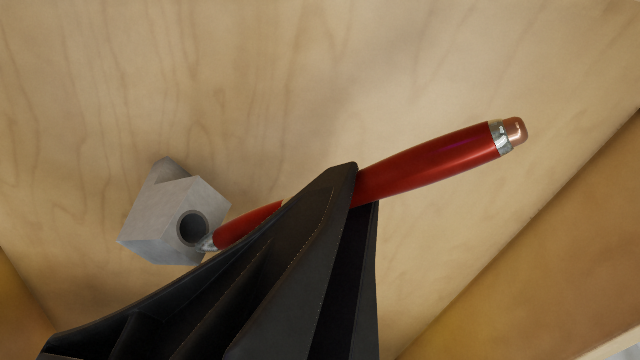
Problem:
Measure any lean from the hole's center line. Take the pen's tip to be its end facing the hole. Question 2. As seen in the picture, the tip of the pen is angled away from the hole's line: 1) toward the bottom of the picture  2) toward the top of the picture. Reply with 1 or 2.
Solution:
1

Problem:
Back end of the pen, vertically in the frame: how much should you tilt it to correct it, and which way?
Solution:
13°, down

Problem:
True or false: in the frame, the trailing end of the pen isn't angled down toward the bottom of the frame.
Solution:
True

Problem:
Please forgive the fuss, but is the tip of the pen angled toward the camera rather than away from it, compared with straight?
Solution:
Yes

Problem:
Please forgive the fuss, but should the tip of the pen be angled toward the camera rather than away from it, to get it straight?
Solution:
No

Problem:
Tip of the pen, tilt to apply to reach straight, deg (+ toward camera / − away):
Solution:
-7°

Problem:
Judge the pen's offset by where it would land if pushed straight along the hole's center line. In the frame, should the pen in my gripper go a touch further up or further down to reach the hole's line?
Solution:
up

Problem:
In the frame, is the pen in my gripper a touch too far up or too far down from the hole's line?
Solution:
down

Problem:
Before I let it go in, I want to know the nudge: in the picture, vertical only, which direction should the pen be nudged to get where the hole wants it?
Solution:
Up
